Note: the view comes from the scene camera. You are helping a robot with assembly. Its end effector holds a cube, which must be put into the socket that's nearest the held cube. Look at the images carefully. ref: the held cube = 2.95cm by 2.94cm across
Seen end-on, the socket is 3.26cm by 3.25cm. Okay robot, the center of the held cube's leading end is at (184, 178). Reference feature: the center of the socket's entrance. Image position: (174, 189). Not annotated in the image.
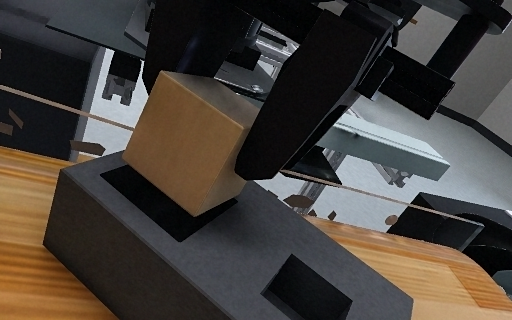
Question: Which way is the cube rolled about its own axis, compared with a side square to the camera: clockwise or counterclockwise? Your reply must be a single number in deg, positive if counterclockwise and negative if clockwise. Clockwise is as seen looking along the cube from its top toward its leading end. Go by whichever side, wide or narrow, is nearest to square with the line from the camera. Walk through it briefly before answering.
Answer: Across its leading end, its midline runs from (151, 153) to (219, 205)
Square to the camera, that would run from (142, 157) to (224, 198)
So it's rolled about 24° clockwise
=> -24

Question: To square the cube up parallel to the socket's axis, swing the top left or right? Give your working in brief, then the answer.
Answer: Leading end at (184, 178)
20 mm back along its center line: (211, 126)
If it were straight, that would be at (206, 127)
The difference has a component of 4.1 px right
At about 3.35 px/mm, that's 4.1 / 3.35 = 1.2 mm
Its top leans asin(1.2 / 20) = 3° that way, so its leading end points left
=> Left

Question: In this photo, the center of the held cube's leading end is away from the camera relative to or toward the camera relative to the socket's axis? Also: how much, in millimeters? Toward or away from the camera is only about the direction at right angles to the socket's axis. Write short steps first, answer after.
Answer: Leading end at (184, 178), socket at (174, 189)
Gap along the axis ≈ 3.4 mm
Pushed straight in, it lands at (180, 186)
Its miss has a component of 5.0 px away from the camera
Scale that way ≈ 1.83 px/mm
Offset = 5.0 / 1.83 = 2.7 mm
=> Away, 2.7 mm

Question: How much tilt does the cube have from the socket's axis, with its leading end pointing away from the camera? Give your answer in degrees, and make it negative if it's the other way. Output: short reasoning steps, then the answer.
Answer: If it were straight, the cube would be seen about 56° from end-on
It's seen about 64° from end-on
Its top leans 64 - 56 = 8° away from the camera, so its leading end points toward the camera
=> -8

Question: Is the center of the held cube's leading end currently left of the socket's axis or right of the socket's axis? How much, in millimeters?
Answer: Right, 1.5 mm

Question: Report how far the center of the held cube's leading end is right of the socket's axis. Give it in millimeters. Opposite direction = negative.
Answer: 1.5

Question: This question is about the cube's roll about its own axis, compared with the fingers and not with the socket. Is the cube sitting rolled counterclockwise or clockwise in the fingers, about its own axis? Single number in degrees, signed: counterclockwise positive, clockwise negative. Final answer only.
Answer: 1

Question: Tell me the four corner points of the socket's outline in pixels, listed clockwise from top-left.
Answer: (98, 174), (170, 149), (238, 201), (179, 243)

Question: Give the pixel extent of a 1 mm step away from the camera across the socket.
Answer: 1.9

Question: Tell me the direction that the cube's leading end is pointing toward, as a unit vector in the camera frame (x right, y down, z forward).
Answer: [-0.48, 0.82, 0.32]

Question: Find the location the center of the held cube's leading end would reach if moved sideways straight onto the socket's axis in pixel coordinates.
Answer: (177, 181)
